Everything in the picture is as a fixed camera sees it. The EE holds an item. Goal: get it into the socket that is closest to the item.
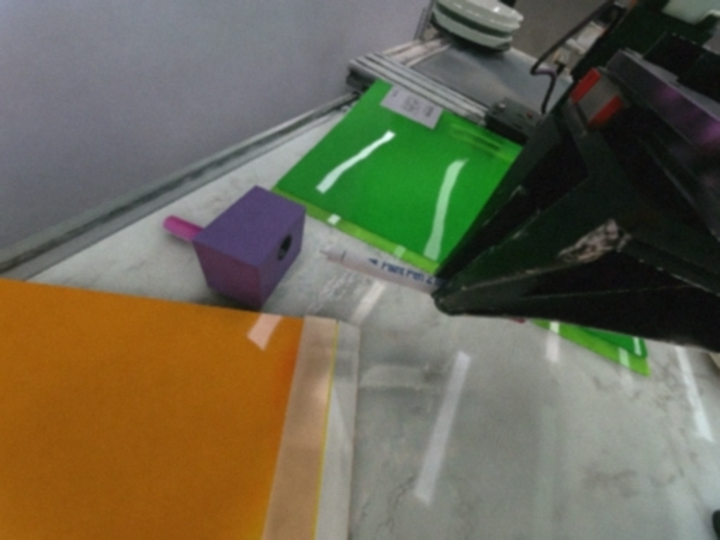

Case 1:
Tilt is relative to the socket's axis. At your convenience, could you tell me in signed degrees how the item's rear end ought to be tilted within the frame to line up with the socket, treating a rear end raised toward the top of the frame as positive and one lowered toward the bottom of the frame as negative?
-5.6°
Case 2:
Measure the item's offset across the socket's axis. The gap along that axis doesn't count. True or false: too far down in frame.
False
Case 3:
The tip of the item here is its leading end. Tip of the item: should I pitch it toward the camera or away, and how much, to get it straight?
Toward, 3.8°
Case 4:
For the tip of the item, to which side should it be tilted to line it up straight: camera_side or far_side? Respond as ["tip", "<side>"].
["tip", "camera_side"]
